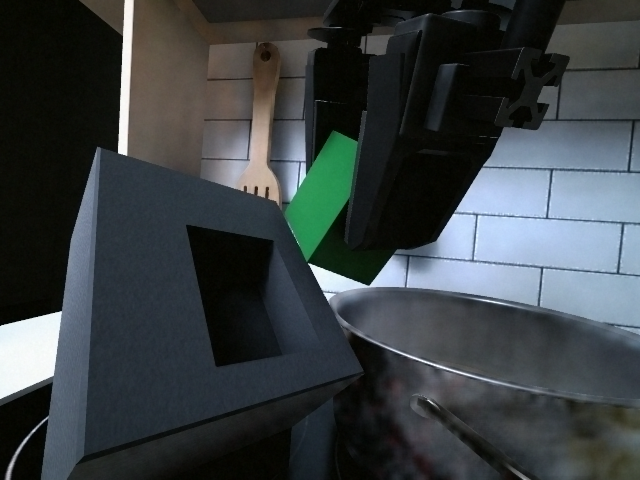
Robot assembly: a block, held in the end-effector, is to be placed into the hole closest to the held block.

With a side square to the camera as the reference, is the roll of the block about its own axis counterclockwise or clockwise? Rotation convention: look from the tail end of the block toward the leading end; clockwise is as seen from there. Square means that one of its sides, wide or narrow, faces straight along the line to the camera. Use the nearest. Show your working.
Across its leading end, its midline runs from (293, 233) to (349, 257)
Square to the camera, that would run from (294, 227) to (352, 265)
So it's rolled about 31° counterclockwise
Final answer: counterclockwise

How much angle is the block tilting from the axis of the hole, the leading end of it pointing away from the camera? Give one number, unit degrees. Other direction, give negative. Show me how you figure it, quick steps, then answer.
If it were straight, the block would be seen about 64° from end-on
It's seen about 73° from end-on
Its tail end leans 73 - 64 = 9° farther from the camera, so its leading end points closer to the camera
Final answer: -9

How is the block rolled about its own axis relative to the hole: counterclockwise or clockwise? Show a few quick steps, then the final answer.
Across its leading end, its midline runs from (293, 233) to (349, 257)
Matched to the hole, that would run from (297, 239) to (344, 251)
So it's rolled about 18° clockwise
Final answer: clockwise

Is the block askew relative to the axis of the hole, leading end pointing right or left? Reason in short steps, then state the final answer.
Leading end at (323, 246)
10 mm back along its center line: (337, 224)
If it were straight, that would be at (339, 227)
The difference has a component of 3.2 px left
At about 2.74 px/mm, that's 3.2 / 2.74 = 1.2 mm
Its tail end leans asin(1.2 / 10) = 7° that way, so its leading end points right
Final answer: right

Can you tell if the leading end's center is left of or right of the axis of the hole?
right

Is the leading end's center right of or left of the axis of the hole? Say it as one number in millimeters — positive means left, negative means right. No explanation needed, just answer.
-9.3

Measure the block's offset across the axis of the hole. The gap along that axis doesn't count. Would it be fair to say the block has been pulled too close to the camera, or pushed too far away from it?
pushed

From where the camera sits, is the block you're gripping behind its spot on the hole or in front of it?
Behind
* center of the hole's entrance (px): (253, 285)
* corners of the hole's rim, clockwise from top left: (185, 224), (273, 240), (322, 348), (215, 367)
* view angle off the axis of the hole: 49°
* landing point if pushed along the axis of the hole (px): (312, 258)
